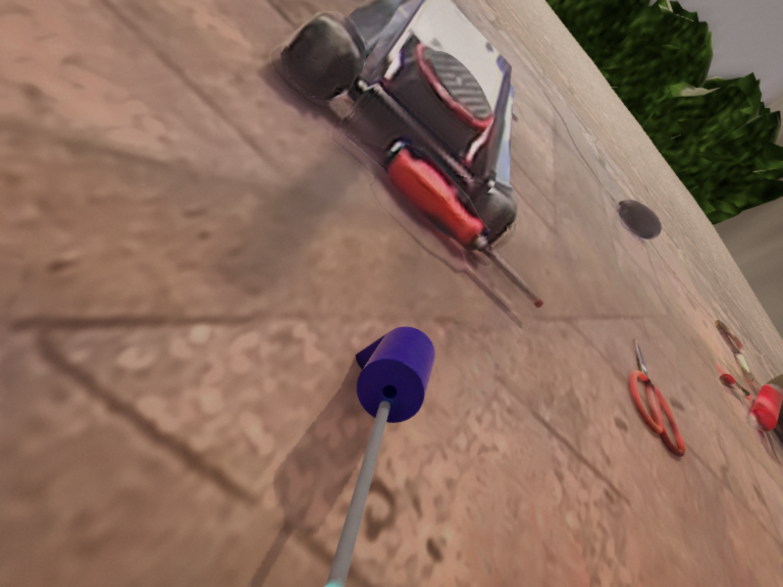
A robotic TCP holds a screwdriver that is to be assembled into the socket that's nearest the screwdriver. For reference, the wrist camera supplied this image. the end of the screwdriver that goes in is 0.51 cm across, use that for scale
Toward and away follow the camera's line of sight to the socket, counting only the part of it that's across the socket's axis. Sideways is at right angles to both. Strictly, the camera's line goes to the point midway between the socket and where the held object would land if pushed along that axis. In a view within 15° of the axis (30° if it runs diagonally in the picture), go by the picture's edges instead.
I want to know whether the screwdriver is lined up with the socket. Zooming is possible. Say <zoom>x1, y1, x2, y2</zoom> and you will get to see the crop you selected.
<zoom>320, 370, 430, 480</zoom>
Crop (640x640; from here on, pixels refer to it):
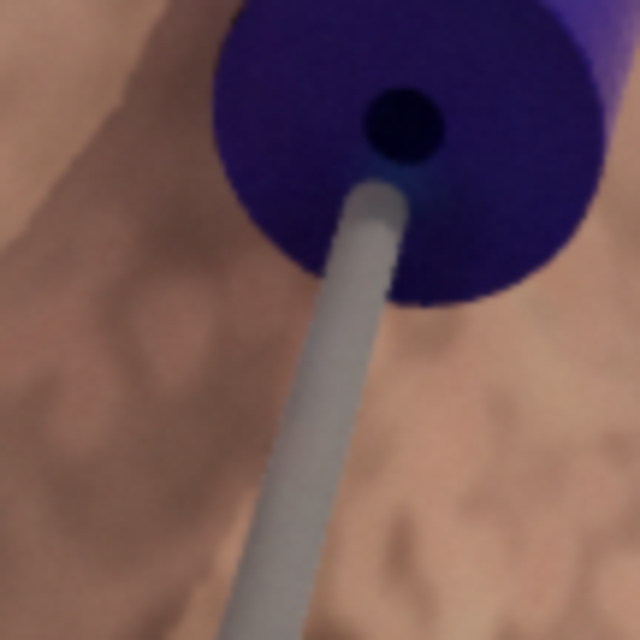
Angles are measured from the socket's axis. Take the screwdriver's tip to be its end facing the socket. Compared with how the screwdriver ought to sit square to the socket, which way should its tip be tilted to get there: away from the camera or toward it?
Away from the camera
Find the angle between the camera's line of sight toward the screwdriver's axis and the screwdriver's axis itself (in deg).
33°
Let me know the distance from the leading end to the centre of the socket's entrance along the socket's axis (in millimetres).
3 mm
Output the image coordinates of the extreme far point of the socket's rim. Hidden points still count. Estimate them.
(388, 161)
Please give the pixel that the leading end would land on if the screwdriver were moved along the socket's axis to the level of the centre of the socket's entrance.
(383, 192)
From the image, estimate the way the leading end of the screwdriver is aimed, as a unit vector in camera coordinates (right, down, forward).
[0.14, -0.31, 0.94]
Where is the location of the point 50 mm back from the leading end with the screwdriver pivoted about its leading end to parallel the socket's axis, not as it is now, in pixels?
(217, 565)
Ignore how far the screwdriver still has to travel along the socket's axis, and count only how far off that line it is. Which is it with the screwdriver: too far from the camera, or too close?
Too far from the camera, 6 mm.
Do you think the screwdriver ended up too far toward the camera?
No
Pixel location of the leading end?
(376, 208)
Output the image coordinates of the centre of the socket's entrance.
(404, 126)
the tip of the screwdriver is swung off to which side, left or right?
left
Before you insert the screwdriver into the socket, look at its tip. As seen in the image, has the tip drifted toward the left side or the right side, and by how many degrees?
The left side, 5 degrees
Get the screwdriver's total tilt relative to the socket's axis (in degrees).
6°
